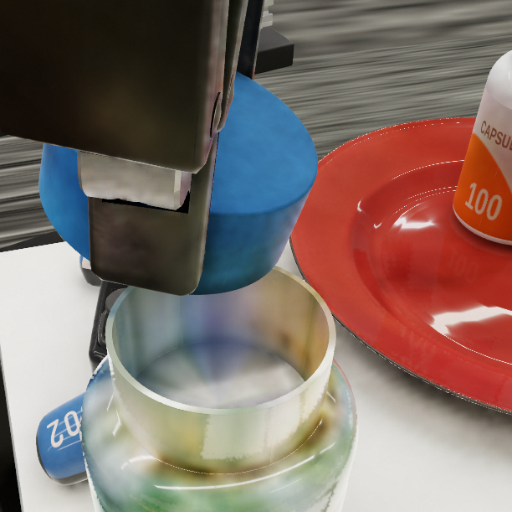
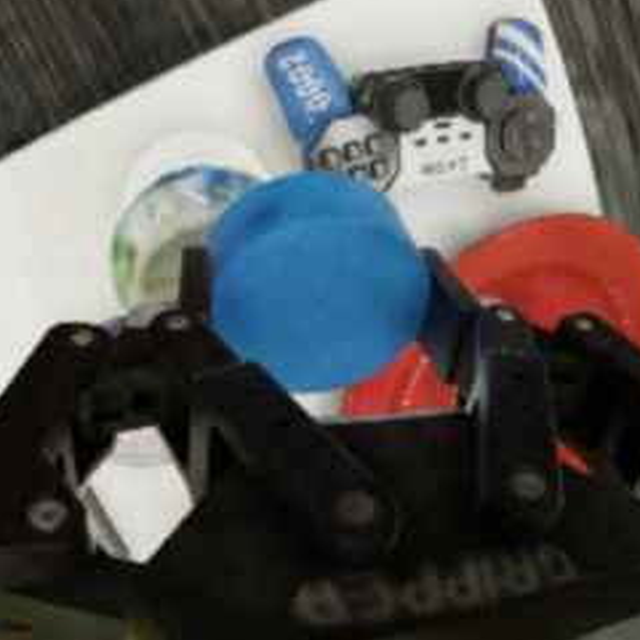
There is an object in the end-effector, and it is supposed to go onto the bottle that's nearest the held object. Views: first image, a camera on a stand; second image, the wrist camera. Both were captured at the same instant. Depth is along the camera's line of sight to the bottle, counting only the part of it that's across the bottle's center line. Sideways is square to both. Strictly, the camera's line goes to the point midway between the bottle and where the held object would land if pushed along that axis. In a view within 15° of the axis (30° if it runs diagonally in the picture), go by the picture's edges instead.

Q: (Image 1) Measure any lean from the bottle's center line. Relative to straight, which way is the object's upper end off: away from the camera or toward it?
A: Its upper end is off toward the camera.

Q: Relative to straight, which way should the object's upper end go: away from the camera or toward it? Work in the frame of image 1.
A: Its upper end should go away from the camera.

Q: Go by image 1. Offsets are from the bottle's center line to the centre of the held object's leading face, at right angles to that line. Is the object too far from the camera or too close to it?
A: Too far from the camera, by 27.4 mm.

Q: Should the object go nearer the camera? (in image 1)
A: Yes

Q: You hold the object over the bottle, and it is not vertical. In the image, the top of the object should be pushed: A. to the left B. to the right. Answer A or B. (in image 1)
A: A
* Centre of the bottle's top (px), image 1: [220, 326]
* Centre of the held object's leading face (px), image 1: [167, 203]
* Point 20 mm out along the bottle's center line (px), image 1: [221, 255]
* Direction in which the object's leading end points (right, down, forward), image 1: [-0.29, 0.60, 0.75]
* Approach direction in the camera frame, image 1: [-0.02, 0.68, 0.73]
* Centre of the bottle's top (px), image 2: [215, 301]
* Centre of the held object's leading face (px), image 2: [306, 265]
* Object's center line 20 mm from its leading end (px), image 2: [318, 311]
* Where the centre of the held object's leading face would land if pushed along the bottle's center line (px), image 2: [296, 248]
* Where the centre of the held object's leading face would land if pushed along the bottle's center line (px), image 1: [170, 252]

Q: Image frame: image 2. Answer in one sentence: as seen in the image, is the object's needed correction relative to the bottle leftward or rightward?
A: Its needed correction is leftward.
